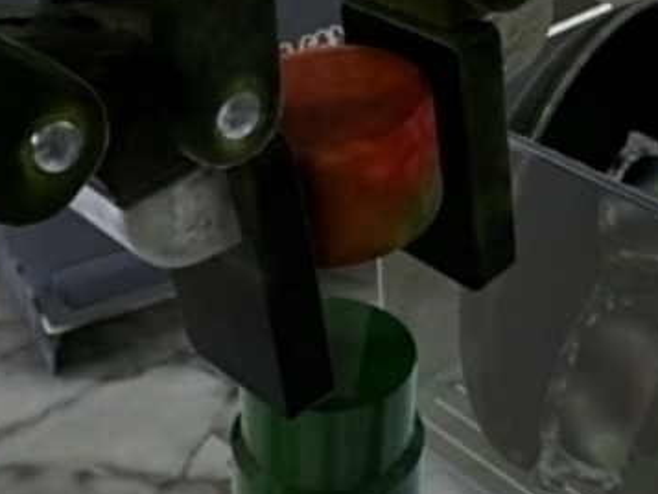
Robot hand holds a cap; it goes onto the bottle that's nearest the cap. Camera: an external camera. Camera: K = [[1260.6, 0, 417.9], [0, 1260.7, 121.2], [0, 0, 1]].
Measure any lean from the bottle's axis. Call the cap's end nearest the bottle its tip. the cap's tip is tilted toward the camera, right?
no

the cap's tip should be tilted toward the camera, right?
yes

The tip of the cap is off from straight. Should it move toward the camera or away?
toward

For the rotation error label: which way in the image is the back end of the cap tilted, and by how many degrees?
Left, 8°

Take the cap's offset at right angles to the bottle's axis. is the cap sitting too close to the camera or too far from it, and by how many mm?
too far from the camera, 3 mm

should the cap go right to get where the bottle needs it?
no
